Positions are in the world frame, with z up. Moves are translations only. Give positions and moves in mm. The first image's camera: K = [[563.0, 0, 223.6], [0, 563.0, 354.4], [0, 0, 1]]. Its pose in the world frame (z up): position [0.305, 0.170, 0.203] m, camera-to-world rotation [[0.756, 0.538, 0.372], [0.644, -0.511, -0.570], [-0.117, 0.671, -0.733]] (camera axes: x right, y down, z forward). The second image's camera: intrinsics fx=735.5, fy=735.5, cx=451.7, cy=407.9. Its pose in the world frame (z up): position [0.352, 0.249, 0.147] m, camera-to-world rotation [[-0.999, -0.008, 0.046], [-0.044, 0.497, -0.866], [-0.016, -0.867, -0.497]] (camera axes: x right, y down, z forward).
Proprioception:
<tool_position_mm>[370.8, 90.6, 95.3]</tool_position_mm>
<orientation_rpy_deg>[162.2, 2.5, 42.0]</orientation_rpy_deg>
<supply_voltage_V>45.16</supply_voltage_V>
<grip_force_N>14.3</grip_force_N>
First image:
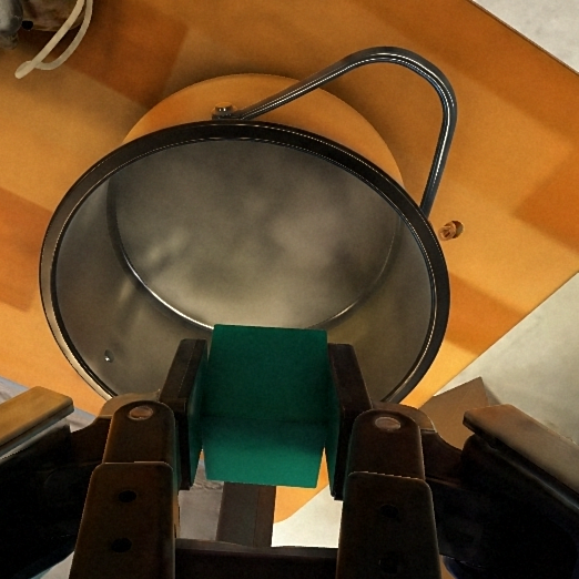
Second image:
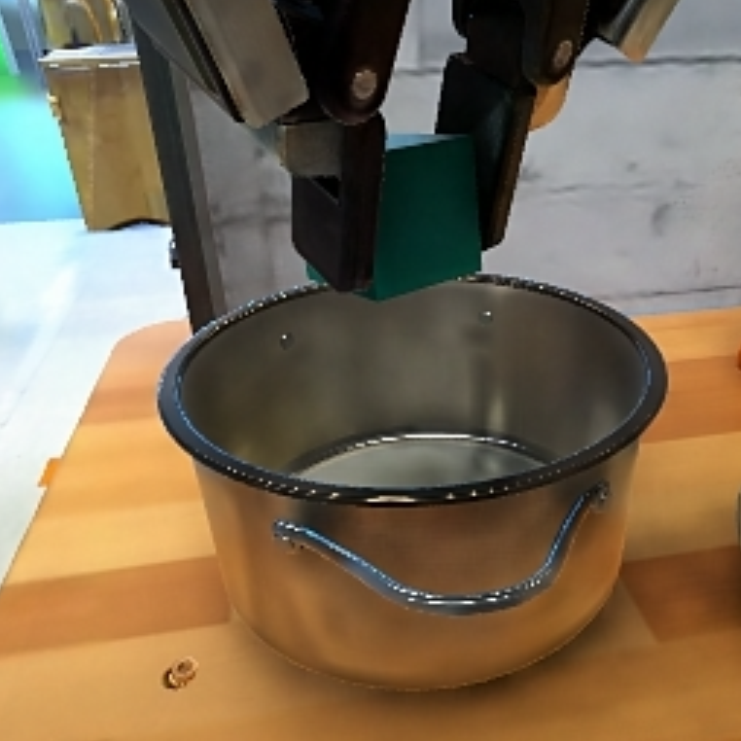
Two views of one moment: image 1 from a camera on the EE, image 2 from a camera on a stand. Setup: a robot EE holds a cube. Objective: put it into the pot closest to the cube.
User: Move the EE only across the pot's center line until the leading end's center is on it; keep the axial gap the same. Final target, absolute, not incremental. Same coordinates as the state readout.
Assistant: [368.2, 76.4, 95.3]
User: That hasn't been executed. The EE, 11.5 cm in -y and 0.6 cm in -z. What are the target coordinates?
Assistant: [370.8, -24.4, 89.3]
